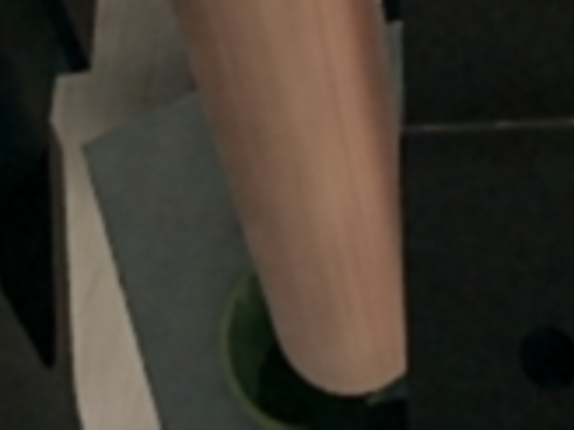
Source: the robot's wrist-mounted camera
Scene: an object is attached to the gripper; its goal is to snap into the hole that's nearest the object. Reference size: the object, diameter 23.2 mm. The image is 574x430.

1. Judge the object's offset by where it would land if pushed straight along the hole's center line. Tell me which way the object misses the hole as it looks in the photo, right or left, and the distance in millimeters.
Right, 7.0 millimeters
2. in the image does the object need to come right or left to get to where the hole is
left
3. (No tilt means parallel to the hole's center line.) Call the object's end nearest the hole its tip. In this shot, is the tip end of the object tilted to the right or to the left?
It's tilted to the left.
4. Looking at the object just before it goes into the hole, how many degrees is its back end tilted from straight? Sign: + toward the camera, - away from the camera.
-3°
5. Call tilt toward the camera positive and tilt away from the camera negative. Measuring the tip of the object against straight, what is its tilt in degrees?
+3°
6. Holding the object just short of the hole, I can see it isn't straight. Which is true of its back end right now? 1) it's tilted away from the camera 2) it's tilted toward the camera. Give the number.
1
